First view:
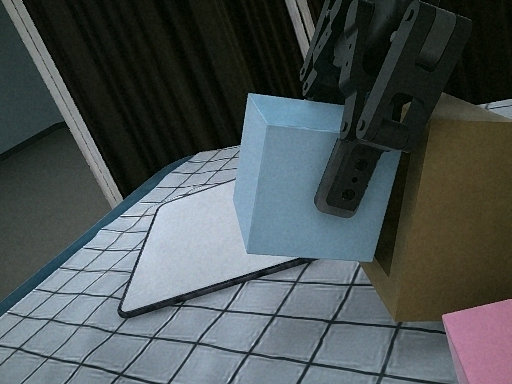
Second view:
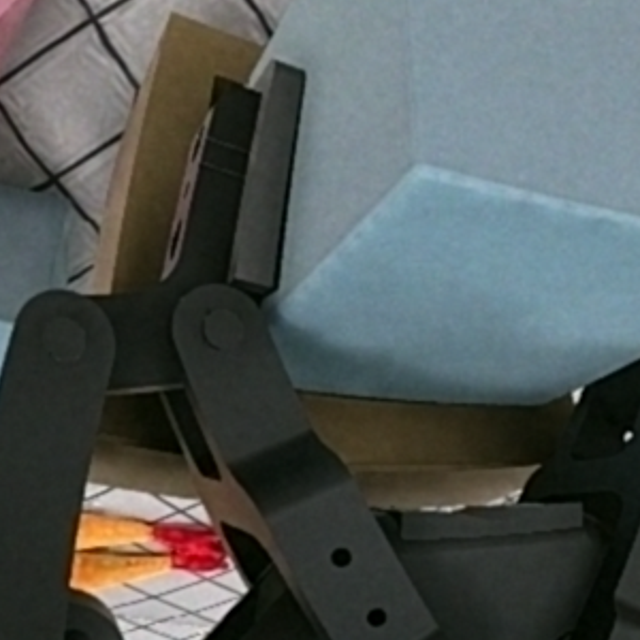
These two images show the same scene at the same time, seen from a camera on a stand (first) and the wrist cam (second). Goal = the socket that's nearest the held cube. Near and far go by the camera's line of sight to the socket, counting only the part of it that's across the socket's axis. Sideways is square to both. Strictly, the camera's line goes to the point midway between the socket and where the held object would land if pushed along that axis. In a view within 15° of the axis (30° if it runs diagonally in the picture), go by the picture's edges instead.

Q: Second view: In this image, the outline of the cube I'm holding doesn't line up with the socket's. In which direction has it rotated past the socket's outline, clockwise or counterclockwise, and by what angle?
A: Clockwise, 2°.
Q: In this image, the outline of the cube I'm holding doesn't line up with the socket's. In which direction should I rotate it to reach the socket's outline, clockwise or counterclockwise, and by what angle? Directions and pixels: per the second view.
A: Counterclockwise, 2°.
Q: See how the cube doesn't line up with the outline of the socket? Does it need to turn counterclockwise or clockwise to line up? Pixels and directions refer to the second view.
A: counterclockwise
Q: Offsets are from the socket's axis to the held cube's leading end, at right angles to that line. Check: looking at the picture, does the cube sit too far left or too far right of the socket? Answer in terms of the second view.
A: Too far right
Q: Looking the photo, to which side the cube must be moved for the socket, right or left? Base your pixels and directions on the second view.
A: Left
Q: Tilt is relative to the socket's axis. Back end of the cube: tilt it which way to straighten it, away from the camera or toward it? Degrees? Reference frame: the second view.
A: Away from the camera, 5°
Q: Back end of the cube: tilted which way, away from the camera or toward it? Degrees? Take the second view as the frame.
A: Toward the camera, 5°
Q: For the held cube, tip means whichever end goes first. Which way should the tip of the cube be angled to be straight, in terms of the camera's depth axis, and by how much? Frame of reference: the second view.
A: Toward the camera, 5°
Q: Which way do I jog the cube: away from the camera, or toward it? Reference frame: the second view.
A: away
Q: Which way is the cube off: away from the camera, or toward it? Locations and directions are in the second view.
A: toward
